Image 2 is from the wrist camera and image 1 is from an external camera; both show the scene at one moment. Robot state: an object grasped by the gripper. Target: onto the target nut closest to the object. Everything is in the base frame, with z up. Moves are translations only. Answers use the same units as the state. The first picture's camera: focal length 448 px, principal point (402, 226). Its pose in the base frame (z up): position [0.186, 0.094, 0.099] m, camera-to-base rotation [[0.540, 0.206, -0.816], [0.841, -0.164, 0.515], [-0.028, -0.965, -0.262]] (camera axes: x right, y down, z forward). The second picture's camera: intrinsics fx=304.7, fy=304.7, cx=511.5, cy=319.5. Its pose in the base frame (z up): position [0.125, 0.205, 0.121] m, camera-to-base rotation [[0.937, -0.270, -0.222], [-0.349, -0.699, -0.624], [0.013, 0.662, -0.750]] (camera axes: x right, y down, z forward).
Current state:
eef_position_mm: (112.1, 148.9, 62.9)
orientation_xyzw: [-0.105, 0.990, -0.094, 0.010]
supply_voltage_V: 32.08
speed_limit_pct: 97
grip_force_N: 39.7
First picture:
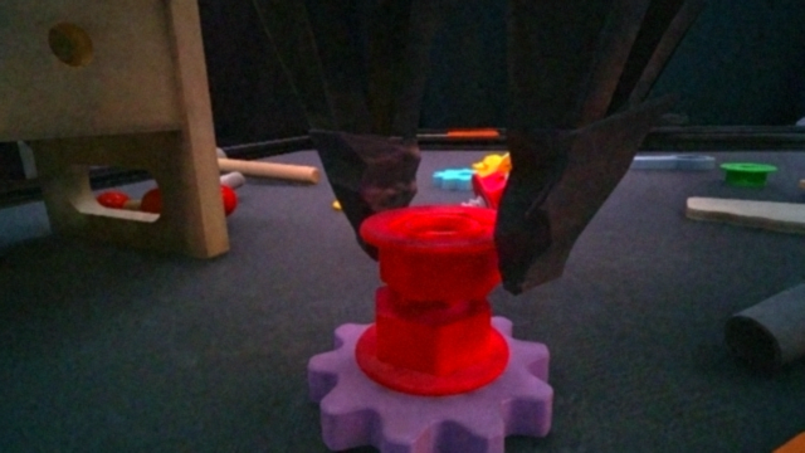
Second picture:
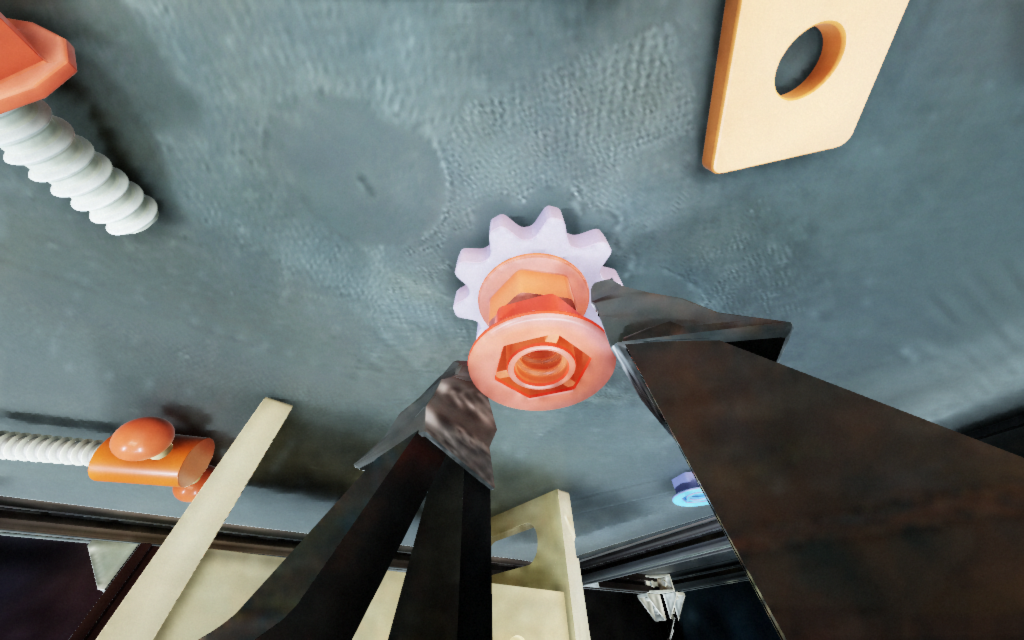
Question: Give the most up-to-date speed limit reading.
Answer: 97%
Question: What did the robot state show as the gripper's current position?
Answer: (112.1, 148.9, 62.9)
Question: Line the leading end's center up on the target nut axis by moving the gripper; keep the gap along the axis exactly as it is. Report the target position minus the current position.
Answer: (-0.8, -2.2, 0.0)
